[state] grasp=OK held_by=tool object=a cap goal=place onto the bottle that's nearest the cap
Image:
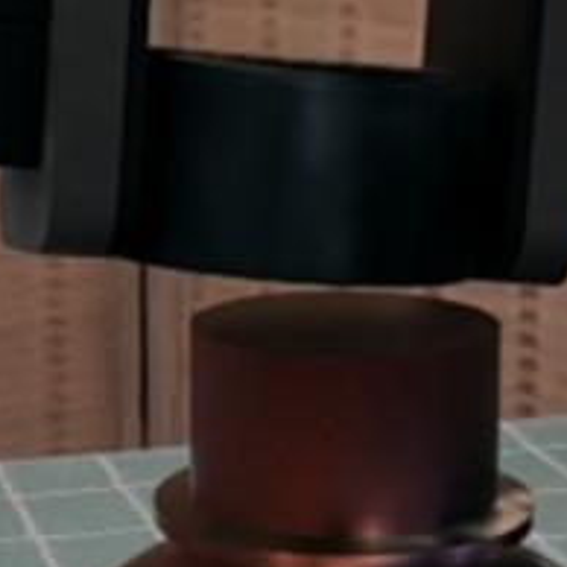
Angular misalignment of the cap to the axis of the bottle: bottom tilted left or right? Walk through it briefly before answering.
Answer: Bottom at (283, 262)
10 mm back along its center line: (293, 139)
If it were straight, that would be at (283, 140)
The difference has a component of 9.3 px right
At about 12.41 px/mm, that's 9.3 / 12.41 = 0.7 mm
Its back end leans asin(0.7 / 10) = 4° that way, so its bottom points left
=> left
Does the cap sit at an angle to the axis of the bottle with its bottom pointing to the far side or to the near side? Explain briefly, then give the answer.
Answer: If it were straight, the cap would be seen about 79° from end-on
It's seen about 84° from end-on
Its back end leans 84 - 79 = 5° to the far side, so its bottom points to the near side
=> near side
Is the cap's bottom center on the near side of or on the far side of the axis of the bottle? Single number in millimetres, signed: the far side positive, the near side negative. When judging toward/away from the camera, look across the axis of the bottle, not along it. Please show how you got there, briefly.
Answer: Bottom at (283, 262), bottle at (345, 321)
Gap along the axis ≈ 4.4 mm
Pushed straight on, it lands at (282, 315)
Its miss has a component of 5.5 px to the far side
Scale that way ≈ 2.7 px/mm
Offset = 5.5 / 2.7 = 2.0 mm
=> 2.0
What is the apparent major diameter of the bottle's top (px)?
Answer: 310 px
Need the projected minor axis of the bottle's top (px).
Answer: 68 px
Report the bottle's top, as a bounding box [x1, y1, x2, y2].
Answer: [190, 289, 500, 358]
